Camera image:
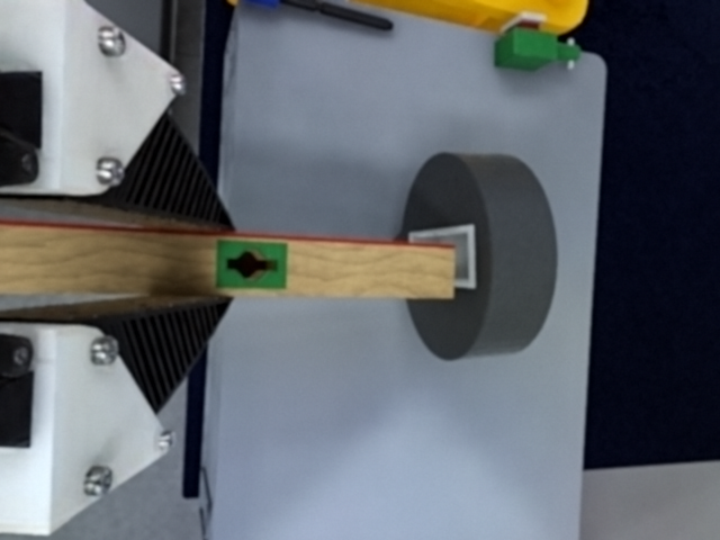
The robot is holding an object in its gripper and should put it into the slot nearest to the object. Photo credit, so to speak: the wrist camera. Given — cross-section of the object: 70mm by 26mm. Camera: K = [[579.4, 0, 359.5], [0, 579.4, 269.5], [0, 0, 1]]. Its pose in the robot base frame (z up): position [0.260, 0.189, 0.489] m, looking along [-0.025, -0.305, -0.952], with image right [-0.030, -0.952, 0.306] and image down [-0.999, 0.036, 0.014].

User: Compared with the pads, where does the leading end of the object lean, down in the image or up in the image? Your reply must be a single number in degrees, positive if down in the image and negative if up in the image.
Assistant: 0

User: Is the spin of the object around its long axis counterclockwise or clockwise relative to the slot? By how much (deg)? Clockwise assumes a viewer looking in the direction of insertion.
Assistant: 0°

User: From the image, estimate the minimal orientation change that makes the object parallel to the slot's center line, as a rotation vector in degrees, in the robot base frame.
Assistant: [-7, 0, 4]

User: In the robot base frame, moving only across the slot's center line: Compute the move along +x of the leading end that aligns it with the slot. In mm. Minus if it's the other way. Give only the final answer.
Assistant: 7

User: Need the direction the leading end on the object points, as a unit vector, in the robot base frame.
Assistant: [-0.07, -0.99, -0.12]

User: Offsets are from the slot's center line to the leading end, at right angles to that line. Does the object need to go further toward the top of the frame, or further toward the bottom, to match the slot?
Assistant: Further toward the top

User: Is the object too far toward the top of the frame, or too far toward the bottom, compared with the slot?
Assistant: Too far toward the bottom

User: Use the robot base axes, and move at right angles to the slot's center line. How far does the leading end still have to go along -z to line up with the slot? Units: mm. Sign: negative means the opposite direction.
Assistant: 7

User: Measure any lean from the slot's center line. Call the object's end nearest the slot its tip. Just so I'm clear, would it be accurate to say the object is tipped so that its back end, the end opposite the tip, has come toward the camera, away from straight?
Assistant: Yes

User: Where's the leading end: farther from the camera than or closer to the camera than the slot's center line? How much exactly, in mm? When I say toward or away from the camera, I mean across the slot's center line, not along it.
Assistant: closer, 7 mm

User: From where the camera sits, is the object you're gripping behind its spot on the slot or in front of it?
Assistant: In front

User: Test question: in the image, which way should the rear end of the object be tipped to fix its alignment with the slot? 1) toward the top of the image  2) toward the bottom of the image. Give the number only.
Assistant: 2

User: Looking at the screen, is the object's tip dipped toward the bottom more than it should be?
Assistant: Yes
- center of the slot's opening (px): (438, 257)
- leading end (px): (418, 270)
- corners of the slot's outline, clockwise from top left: (412, 236), (467, 230), (469, 283), (414, 279)
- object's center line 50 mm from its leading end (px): (332, 267)
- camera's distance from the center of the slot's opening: 32.9 cm
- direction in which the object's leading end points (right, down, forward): [0.91, 0.03, 0.42]
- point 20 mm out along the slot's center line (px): (405, 258)
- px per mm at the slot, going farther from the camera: 0.8
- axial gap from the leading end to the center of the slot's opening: 16 mm
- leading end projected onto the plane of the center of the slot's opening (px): (444, 269)
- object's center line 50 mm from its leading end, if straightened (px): (329, 273)
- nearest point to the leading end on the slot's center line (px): (412, 258)
